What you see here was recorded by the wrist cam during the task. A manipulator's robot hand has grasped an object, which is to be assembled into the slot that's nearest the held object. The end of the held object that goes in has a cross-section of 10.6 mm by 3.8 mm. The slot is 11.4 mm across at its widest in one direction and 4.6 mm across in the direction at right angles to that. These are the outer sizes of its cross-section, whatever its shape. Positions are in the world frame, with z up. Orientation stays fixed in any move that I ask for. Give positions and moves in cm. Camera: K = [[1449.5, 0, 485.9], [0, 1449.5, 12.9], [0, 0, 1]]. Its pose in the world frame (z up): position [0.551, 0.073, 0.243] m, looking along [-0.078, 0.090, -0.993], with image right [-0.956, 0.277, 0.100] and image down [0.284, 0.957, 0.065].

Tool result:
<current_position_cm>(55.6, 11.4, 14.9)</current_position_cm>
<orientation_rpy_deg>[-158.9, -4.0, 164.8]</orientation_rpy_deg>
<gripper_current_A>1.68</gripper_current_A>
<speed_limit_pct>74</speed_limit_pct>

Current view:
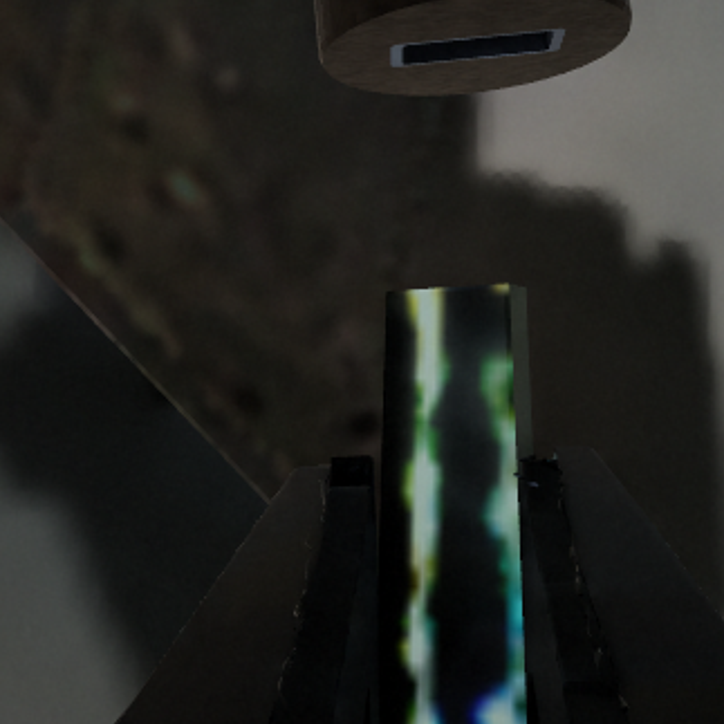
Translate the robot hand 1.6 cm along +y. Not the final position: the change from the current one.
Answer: (0.0, 1.6, 0.0)
